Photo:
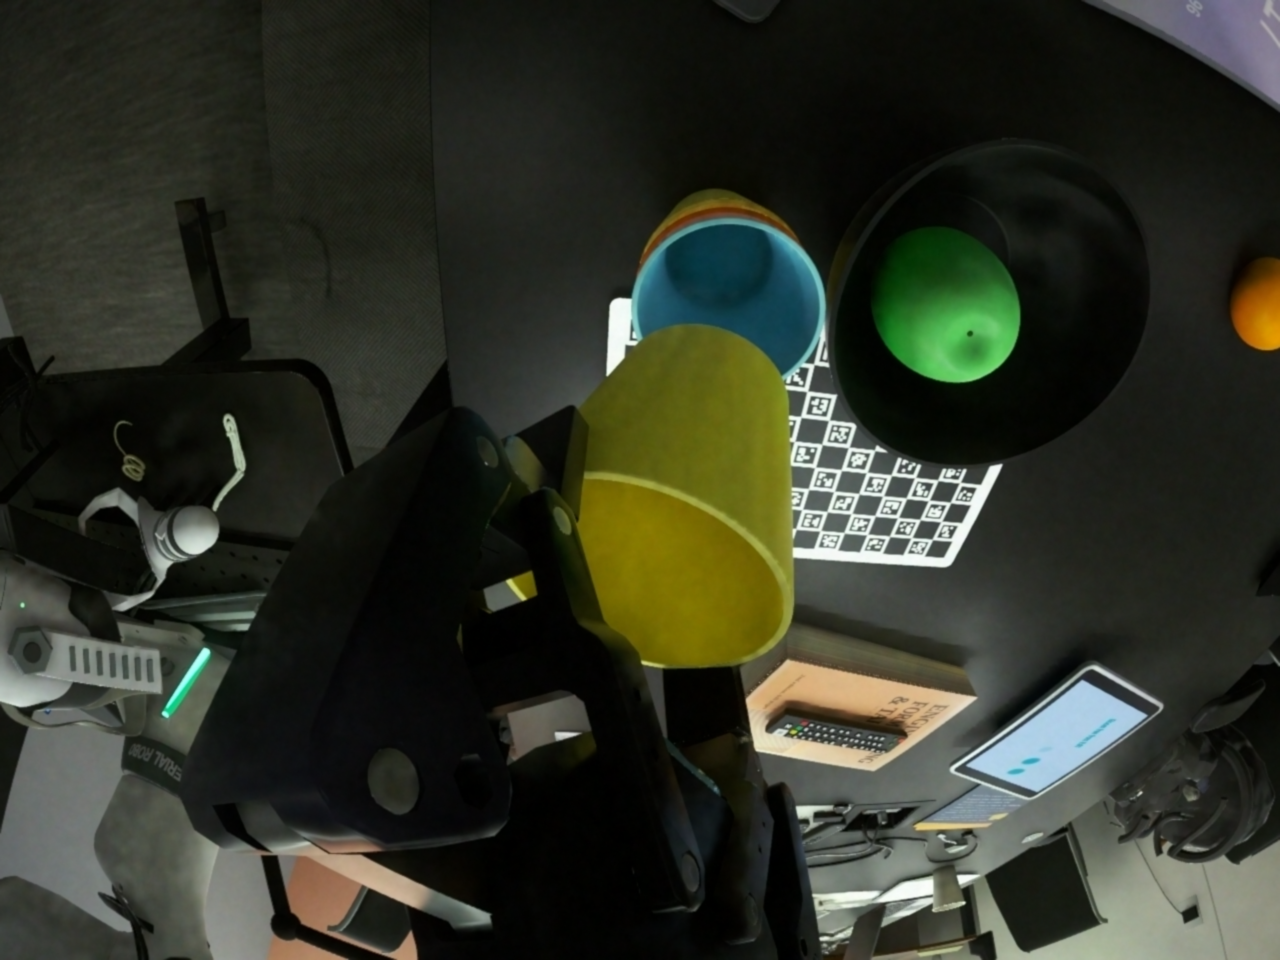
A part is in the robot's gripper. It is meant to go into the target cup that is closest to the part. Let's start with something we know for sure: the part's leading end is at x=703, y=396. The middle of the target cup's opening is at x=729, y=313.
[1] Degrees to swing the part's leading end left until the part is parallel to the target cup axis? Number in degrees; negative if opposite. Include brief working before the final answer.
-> Leading end at x=703, y=396
50 mm back along its center line: x=665, y=502
If it were straight, that would be at x=707, y=491
The difference has a component of 44.6 px left
At about 3.67 px/mm, that's 44.6 / 3.67 = 12.2 mm
Its tail end leans asin(12.2 / 50) = 14° that way, so its leading end points right
Answer: 14
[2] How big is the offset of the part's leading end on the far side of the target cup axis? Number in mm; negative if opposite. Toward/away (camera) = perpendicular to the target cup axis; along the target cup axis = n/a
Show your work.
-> Leading end at x=703, y=396, target cup at x=729, y=313
Gap along the axis ≈ 47.6 mm
Pushed straight in, it lands at x=699, y=337
Its miss has a component of 21.6 px away from the camera
Scale that way ≈ 2.28 px/mm
Offset = 21.6 / 2.28 = 9.5 mm
Answer: 9.5
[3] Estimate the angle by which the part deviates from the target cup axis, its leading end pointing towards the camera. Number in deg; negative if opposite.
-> 4
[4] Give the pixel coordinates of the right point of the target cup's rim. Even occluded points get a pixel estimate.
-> x=820, y=304
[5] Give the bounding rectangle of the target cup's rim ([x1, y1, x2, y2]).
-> [636, 224, 818, 391]
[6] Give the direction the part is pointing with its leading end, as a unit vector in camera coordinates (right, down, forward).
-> [0.29, -0.68, 0.68]
